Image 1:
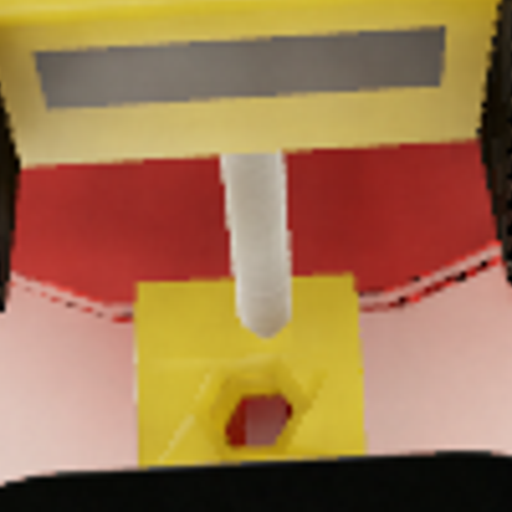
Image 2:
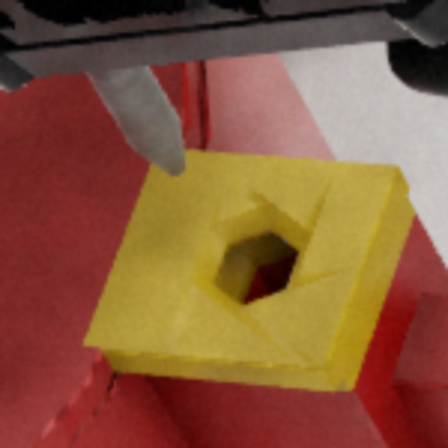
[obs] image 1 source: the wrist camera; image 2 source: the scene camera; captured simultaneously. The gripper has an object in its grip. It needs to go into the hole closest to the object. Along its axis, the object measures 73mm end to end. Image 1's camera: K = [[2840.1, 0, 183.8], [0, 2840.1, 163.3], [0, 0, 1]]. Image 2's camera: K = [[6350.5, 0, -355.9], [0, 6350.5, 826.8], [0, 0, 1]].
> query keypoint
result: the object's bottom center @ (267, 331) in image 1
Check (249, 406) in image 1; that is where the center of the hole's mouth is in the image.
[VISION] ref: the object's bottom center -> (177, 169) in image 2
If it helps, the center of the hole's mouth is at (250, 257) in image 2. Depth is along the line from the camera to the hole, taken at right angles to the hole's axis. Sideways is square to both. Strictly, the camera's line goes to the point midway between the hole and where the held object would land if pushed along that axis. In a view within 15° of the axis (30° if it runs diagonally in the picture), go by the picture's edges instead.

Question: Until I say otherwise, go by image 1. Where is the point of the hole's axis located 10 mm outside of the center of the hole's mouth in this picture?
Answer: (246, 366)
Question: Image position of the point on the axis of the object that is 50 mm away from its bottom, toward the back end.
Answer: (244, 64)
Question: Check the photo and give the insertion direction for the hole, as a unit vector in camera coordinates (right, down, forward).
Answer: [0.05, 0.38, 0.92]
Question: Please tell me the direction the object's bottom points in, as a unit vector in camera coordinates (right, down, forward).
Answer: [0.05, 0.37, 0.93]
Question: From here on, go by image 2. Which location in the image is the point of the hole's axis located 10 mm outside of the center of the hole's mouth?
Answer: (204, 180)
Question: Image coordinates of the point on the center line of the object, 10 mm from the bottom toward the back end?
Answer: (130, 91)
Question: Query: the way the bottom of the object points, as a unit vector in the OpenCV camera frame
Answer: [0.40, 0.48, 0.78]
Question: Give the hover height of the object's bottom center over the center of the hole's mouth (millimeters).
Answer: 9 mm
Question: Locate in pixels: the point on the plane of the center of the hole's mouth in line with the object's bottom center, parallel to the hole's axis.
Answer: (216, 235)
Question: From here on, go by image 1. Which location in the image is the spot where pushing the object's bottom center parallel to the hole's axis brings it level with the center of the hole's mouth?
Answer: (269, 365)
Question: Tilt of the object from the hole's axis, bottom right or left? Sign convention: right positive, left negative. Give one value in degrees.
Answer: 0
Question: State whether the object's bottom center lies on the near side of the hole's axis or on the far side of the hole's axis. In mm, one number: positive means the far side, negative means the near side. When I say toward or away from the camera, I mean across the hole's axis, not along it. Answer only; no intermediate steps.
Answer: 3
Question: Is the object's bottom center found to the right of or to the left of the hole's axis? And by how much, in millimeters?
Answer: Right, 2 mm
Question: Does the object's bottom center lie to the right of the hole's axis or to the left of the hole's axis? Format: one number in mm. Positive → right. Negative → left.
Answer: 2
